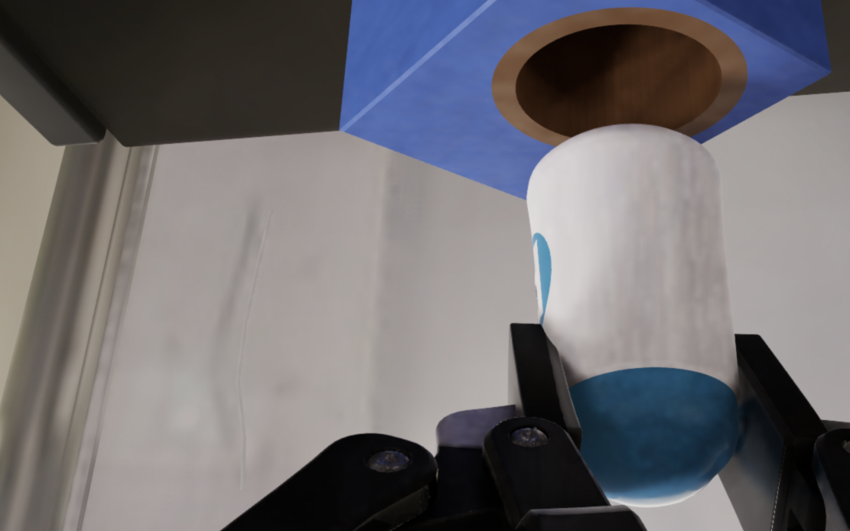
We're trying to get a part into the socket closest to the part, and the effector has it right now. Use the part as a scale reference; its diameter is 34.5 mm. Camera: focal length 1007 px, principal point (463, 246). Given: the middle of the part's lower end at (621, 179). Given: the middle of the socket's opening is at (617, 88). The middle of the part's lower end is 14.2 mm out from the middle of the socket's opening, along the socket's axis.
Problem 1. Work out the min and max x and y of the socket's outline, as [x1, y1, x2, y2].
[515, 24, 722, 141]
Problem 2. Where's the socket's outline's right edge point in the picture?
(722, 81)
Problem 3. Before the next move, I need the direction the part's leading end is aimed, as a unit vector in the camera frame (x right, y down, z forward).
[0.01, -0.82, 0.57]
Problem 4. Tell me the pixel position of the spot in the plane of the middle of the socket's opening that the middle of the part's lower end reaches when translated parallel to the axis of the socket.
(619, 112)
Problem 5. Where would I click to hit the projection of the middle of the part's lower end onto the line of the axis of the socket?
(620, 156)
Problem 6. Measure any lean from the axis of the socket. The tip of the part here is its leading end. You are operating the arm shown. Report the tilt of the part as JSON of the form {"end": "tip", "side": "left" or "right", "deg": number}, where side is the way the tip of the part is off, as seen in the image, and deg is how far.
{"end": "tip", "side": "left", "deg": 2.5}
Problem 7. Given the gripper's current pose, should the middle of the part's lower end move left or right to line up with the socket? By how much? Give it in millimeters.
left, 0.1 mm
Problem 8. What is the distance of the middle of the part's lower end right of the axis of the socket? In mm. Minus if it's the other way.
+0.1
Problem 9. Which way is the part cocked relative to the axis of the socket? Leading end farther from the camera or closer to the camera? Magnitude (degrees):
farther, 9.0°
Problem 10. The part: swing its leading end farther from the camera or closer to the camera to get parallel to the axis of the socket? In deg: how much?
closer, 9.0°
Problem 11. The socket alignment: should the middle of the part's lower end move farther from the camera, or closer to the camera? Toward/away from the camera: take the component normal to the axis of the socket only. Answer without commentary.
closer
